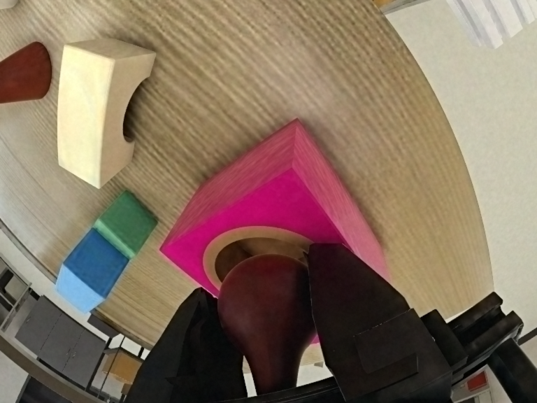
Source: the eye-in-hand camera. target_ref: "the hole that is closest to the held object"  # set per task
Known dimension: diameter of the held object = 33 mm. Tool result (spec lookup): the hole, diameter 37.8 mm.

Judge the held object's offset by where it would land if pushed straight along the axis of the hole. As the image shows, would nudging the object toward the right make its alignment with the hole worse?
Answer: Yes

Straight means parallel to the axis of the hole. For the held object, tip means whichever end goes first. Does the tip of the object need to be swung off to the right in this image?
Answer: Yes.

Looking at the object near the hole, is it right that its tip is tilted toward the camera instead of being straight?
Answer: No

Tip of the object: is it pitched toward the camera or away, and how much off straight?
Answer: Away, 12°
